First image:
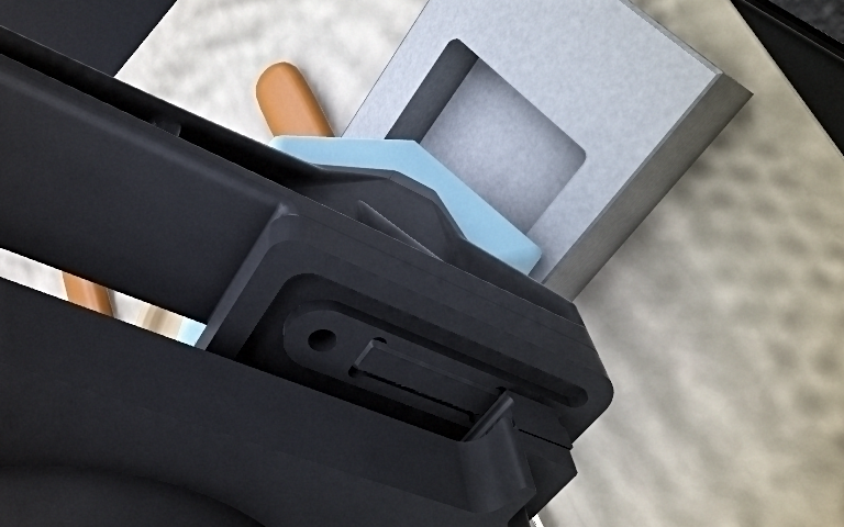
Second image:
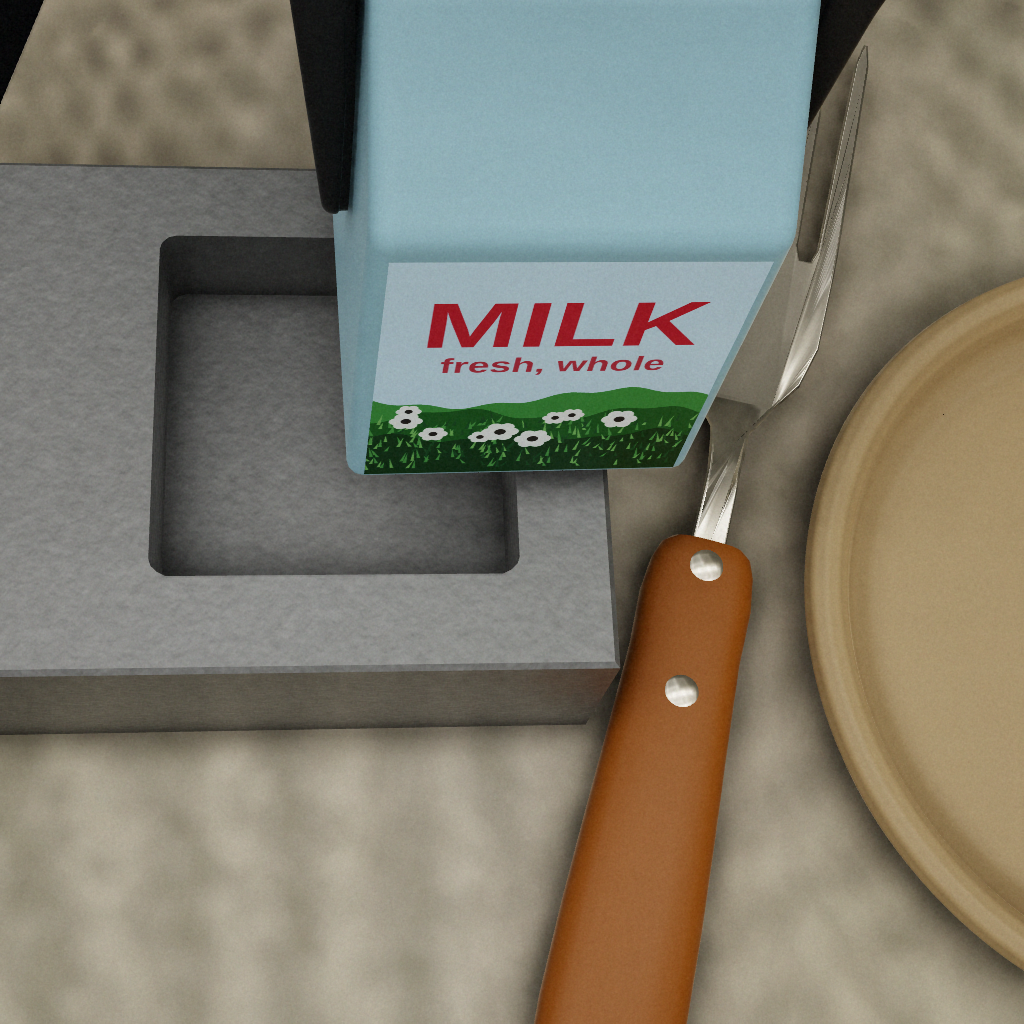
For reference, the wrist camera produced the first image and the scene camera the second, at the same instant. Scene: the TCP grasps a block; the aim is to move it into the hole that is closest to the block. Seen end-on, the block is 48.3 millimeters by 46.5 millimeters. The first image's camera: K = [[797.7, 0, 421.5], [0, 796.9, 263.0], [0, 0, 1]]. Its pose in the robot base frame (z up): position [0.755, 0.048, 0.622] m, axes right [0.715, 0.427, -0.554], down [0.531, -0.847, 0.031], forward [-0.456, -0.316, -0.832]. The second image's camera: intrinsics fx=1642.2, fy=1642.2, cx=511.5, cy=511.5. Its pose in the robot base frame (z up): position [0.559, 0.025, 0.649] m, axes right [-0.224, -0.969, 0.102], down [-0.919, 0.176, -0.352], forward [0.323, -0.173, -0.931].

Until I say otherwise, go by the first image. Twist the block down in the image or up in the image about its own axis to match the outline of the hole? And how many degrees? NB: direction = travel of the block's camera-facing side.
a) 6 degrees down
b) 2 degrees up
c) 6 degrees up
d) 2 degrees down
d
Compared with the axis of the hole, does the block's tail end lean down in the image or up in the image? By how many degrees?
4 degrees down
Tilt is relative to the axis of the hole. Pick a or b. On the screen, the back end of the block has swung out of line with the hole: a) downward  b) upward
a
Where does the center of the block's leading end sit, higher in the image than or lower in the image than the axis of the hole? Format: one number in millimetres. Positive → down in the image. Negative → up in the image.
25
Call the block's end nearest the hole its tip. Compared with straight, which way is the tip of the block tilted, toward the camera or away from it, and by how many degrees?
Away from the camera, 2°
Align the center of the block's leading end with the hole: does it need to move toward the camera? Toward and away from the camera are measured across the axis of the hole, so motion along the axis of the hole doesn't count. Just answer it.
Yes
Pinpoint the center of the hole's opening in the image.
x=462, y=168
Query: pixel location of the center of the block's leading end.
x=432, y=260
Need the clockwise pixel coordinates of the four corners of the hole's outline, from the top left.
x=453, y=34, x=590, y=154, x=471, y=302, x=356, y=179
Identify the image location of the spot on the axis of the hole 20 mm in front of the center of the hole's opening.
x=420, y=162
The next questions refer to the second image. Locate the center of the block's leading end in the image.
x=502, y=323
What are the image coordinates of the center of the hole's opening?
x=335, y=399
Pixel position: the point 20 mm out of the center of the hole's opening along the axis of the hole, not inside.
x=335, y=334
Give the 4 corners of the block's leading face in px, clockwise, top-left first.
x=331, y=183, x=640, y=185, x=683, y=471, x=347, y=479
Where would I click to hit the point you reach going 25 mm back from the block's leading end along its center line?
x=527, y=220
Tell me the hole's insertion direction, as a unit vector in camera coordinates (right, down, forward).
[-0.10, 0.35, 0.93]
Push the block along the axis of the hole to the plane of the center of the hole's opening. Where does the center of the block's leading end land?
x=500, y=333
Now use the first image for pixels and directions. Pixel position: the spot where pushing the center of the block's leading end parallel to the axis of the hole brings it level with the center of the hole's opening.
x=438, y=260
